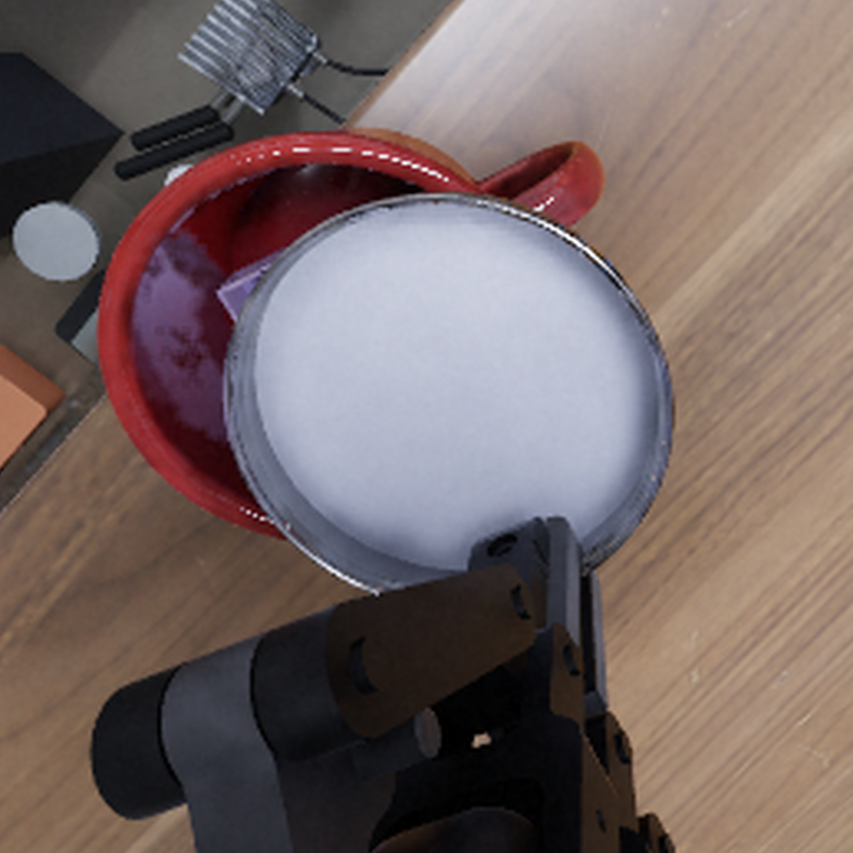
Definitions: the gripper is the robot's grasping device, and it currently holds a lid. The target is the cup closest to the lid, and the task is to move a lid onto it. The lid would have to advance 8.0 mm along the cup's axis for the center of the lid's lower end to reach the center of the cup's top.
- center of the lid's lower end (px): (458, 393)
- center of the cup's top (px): (333, 356)
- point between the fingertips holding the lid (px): (536, 581)
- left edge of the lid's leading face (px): (257, 348)
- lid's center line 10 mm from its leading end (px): (449, 413)
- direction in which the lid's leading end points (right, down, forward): [0.04, -0.30, 0.95]
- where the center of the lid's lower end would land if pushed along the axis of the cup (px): (457, 378)
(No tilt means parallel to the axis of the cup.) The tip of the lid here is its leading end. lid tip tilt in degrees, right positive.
10
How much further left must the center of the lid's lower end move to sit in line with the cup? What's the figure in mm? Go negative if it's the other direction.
26.3
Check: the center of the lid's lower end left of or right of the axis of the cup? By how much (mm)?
right, 26.3 mm
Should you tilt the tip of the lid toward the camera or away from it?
away
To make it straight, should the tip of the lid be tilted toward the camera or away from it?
The tip should be tilted 3° away from the camera.
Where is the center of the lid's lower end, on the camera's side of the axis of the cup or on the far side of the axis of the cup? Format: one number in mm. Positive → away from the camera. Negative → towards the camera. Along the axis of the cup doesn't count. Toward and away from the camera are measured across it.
0.8
